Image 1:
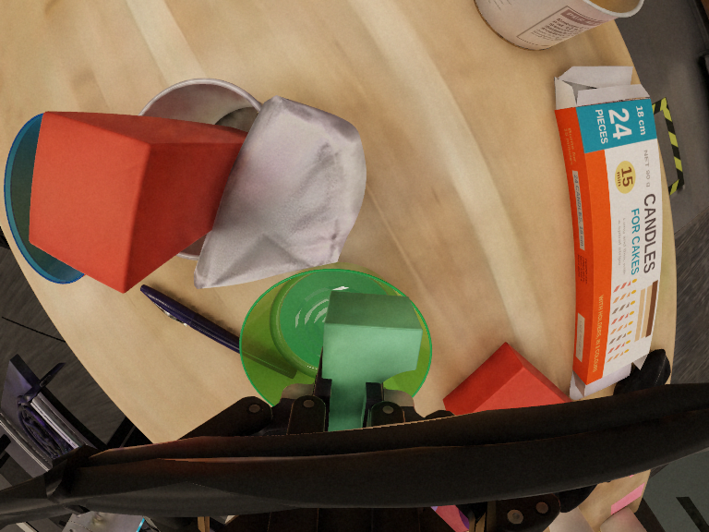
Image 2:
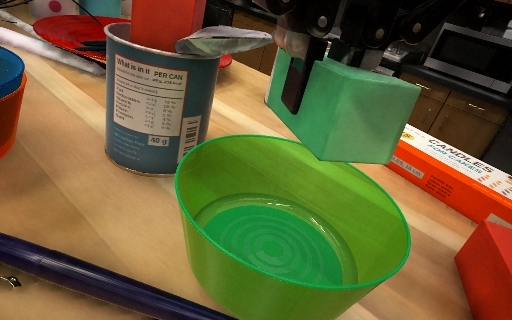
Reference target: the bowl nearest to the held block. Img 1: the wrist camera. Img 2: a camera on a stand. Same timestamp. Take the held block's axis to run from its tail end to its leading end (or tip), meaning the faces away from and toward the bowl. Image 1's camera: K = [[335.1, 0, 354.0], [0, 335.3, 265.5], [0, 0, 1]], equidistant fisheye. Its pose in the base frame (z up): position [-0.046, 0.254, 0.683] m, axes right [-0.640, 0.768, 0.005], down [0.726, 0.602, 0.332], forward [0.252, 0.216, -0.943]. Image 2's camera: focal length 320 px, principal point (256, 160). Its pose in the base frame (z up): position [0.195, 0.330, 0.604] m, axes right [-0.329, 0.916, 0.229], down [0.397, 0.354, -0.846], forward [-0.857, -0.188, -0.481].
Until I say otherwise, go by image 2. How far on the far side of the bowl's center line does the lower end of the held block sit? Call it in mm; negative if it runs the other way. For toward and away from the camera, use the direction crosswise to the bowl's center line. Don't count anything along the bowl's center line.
24.7
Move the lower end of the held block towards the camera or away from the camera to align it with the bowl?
Towards
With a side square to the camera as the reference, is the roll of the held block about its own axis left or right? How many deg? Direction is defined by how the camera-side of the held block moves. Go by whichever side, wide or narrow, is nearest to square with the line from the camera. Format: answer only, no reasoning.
32° right
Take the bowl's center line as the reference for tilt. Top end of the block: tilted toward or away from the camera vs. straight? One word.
away
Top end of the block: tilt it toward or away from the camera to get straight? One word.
toward
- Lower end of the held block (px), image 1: (363, 360)
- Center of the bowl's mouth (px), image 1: (334, 361)
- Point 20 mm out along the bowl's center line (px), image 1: (333, 382)
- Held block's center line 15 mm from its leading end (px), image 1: (364, 376)
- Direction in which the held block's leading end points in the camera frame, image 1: [0.00, -0.27, 0.96]
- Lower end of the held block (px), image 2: (318, 131)
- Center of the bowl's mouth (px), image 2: (293, 189)
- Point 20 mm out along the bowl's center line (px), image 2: (305, 156)
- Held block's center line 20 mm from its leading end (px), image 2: (329, 95)
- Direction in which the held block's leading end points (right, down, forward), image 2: [-0.20, 0.88, 0.43]
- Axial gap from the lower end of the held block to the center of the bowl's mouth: 25.0 mm
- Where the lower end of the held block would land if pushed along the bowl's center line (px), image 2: (304, 169)
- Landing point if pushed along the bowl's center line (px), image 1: (362, 335)
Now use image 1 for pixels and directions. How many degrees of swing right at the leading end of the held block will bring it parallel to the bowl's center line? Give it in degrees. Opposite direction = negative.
-1
